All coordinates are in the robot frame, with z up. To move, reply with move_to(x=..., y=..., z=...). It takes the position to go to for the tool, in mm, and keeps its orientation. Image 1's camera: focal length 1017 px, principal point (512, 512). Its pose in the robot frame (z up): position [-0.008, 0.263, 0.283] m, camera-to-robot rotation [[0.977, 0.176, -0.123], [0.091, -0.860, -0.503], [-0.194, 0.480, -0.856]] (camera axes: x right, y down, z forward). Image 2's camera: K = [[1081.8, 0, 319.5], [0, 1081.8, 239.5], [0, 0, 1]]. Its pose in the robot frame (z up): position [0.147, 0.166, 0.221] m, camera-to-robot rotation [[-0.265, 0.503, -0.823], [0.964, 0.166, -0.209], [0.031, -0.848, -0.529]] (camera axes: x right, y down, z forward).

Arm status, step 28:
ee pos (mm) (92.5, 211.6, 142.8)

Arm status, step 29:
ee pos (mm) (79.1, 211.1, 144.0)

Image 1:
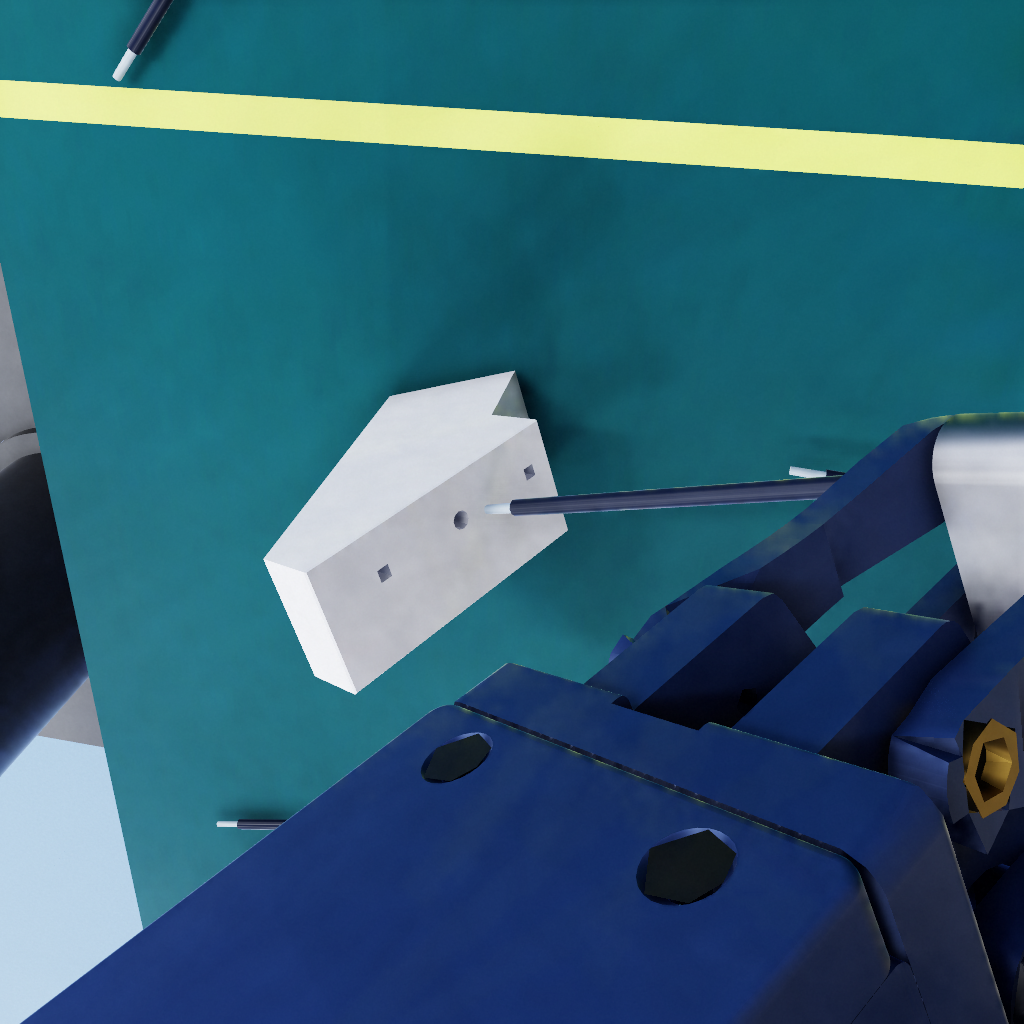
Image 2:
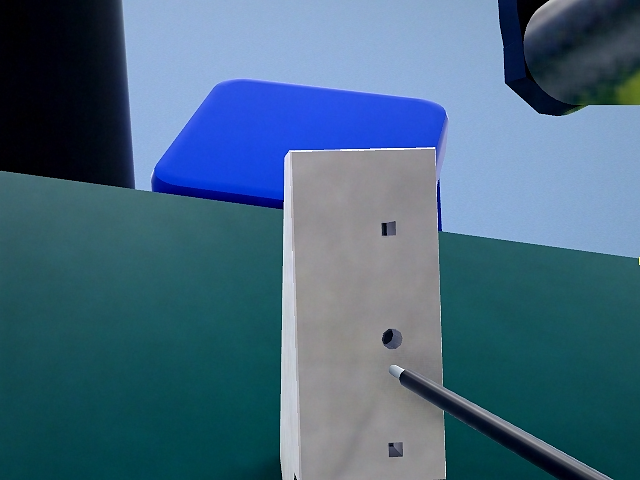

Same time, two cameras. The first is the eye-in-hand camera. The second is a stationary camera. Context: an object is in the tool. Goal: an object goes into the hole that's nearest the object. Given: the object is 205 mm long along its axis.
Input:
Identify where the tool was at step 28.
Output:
(92.5, 211.6, 142.8)
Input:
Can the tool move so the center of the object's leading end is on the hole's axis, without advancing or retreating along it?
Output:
move_to(x=75.5, y=210.1, z=149.7)
